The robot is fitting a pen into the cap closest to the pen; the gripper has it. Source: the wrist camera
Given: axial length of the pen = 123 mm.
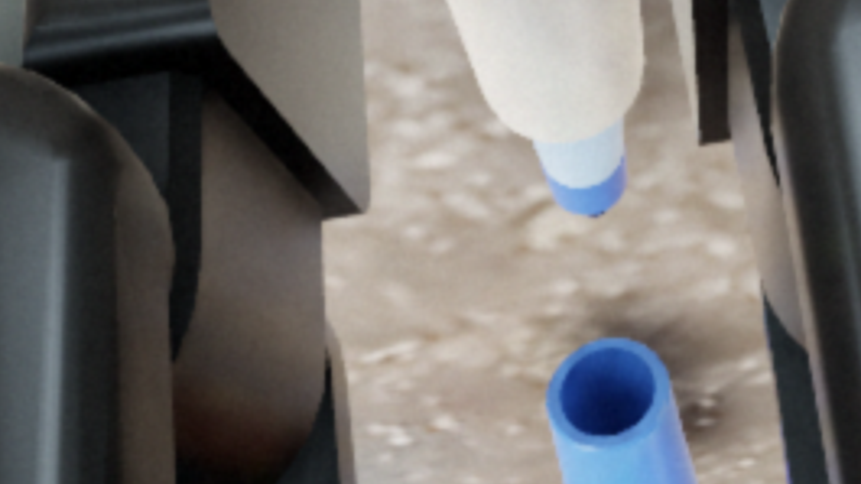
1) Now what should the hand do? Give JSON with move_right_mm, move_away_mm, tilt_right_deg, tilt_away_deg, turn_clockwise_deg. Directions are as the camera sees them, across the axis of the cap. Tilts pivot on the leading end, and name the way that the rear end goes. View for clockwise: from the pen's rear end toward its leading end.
{"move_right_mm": -3.3, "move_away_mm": 0.1, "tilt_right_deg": 0, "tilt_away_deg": 13, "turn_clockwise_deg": 0}
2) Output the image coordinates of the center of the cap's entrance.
x=607, y=390
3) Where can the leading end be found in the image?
x=596, y=209
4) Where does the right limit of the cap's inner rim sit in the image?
x=654, y=377
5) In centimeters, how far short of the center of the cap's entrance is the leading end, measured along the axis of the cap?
3.39 cm
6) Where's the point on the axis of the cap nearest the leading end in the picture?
x=563, y=217
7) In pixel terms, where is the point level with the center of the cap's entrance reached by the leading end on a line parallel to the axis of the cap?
x=634, y=383
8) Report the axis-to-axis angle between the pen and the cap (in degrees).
13°
